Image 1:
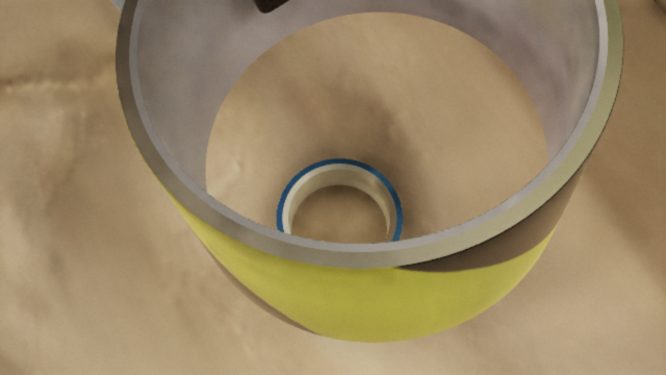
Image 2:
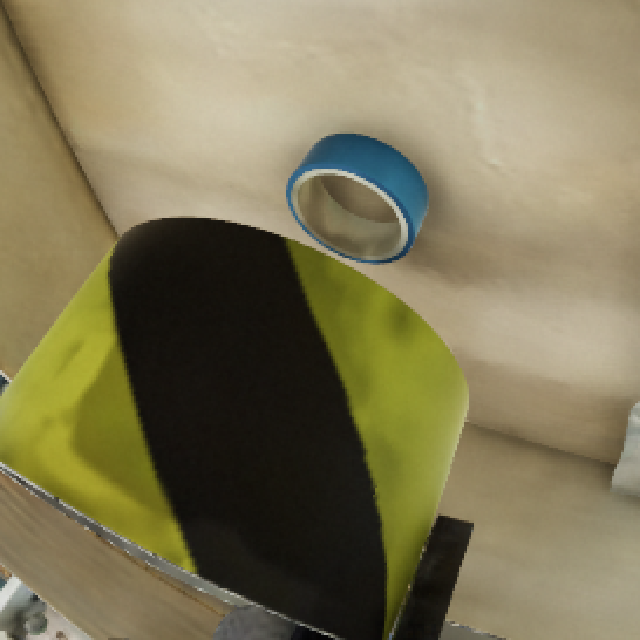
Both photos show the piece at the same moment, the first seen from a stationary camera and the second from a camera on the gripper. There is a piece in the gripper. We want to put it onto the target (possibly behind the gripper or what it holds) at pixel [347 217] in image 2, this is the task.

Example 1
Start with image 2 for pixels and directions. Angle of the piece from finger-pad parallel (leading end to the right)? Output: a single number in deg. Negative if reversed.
0

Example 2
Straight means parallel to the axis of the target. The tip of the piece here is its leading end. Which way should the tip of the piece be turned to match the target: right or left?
Right

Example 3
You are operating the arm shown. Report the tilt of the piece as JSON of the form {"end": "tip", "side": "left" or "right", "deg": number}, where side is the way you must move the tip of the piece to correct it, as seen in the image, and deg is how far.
{"end": "tip", "side": "right", "deg": 3}

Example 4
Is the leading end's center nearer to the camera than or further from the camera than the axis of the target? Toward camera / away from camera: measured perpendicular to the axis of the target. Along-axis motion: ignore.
Further

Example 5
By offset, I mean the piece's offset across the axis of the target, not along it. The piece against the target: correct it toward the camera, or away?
toward the camera

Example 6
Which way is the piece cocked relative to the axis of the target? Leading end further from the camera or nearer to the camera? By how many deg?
Further, 4°

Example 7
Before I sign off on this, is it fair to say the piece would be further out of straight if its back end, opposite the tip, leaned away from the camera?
No
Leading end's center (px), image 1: [373, 155]
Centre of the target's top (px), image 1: [339, 216]
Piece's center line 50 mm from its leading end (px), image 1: [363, 33]
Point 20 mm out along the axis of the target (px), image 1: [339, 192]
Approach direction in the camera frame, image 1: [0.00, 0.34, 0.94]
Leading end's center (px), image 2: [277, 356]
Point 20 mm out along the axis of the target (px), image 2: [311, 279]
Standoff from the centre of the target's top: 37.2 mm
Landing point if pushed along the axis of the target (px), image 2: [345, 237]
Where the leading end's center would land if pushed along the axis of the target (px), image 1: [367, 206]

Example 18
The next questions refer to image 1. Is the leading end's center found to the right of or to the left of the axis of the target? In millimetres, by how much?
Right, 7.4 mm

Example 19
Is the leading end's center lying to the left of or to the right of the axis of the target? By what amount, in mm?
Right, 7.4 mm
